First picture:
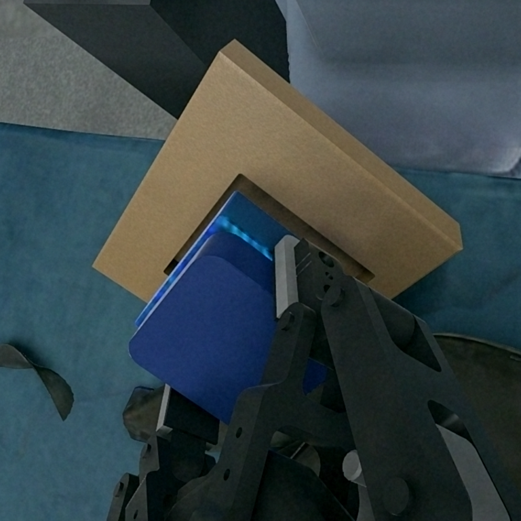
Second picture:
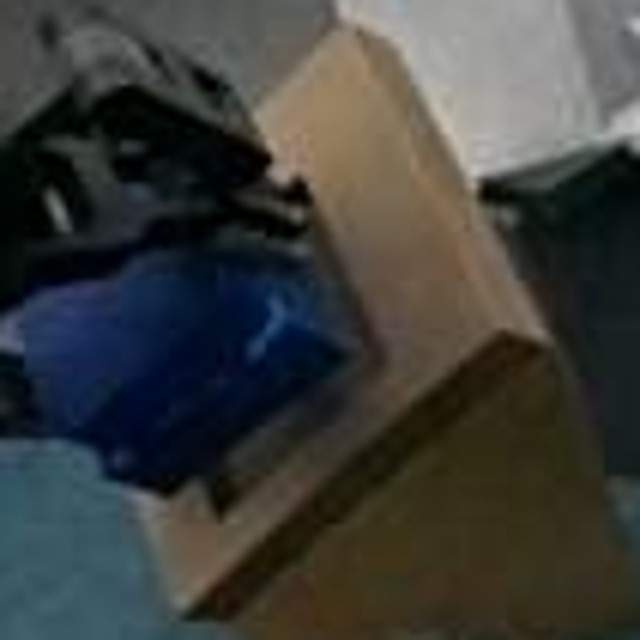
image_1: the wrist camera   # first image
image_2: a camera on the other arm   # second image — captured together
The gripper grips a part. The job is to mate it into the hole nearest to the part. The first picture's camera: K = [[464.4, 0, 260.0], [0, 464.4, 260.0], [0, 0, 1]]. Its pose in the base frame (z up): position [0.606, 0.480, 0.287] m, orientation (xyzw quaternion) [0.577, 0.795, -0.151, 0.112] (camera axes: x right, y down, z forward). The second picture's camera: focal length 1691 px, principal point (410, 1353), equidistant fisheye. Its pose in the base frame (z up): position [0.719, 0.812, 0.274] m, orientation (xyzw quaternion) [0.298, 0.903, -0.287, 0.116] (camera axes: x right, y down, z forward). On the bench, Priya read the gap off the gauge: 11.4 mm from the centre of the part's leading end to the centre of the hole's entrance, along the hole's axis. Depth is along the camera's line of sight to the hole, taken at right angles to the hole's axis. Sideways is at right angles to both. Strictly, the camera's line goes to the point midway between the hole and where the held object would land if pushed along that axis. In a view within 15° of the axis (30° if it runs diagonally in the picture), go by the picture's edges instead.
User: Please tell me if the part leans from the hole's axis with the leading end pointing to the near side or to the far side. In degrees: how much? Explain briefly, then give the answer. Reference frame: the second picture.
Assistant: If it were straight, the part would be seen about 51° from end-on
It's seen about 48° from end-on
Its back end leans 51 - 48 = 3° to the near side, so its leading end points to the far side
Final answer: far side, 3°
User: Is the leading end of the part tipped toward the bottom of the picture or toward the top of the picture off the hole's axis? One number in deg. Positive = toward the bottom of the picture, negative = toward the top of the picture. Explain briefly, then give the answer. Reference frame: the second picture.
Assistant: Leading end at (224, 337)
30 mm back along its center line: (139, 301)
If it were straight, that would be at (129, 316)
The difference has a component of 16.6 px toward the top of the picture
At about 4.06 px/mm, that's 16.6 / 4.06 = 4.1 mm
Its back end leans asin(4.1 / 30) = 8° that way, so its leading end points toward the bottom of the picture
Final answer: 8
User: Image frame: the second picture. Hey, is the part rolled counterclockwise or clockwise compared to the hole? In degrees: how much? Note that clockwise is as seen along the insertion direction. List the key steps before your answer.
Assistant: Across its leading end, its midline runs from (138, 410) to (316, 263)
Matched to the hole, that would run from (138, 409) to (316, 263)
So it's rolled about 0°
Final answer: 0°
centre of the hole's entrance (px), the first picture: (261, 273)
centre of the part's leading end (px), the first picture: (254, 290)
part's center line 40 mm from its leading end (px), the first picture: (230, 353)
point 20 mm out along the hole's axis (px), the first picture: (249, 304)
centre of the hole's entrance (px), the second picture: (257, 346)
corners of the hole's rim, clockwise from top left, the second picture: (300, 169), (391, 365), (217, 525), (144, 333)
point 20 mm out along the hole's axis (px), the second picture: (197, 332)
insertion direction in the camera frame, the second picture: [0.67, -0.21, 0.71]
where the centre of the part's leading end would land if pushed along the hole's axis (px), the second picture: (257, 346)
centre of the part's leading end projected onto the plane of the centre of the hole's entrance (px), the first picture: (261, 273)
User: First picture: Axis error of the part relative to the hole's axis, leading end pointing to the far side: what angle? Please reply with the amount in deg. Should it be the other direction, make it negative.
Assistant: 9
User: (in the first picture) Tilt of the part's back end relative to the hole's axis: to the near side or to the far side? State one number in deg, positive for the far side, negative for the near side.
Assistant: -9
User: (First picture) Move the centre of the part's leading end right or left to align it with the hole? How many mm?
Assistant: right, 0.1 mm
